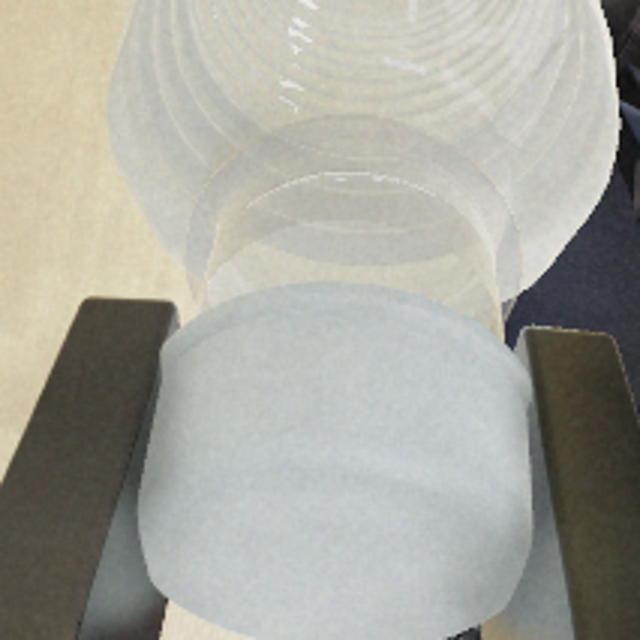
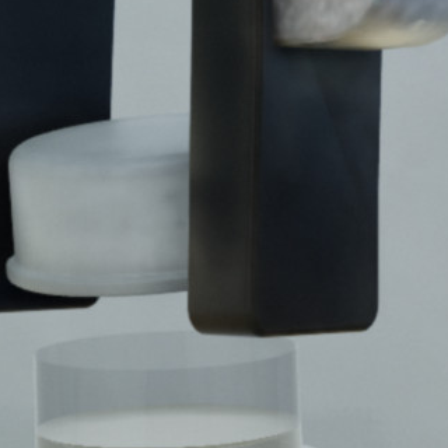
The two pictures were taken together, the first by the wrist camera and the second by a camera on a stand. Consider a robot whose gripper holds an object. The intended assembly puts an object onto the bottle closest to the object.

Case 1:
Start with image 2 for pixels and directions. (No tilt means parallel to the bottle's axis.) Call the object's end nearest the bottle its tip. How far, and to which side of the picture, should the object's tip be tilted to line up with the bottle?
3° to the left
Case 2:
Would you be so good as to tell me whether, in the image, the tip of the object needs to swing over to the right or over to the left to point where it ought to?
It needs to swing 3° over to the left.
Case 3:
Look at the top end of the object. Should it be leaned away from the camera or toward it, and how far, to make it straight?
Away from the camera, 5 degrees
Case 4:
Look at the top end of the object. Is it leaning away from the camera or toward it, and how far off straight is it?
Toward the camera, 5 degrees
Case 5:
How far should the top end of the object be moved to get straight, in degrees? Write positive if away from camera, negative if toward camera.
+5°
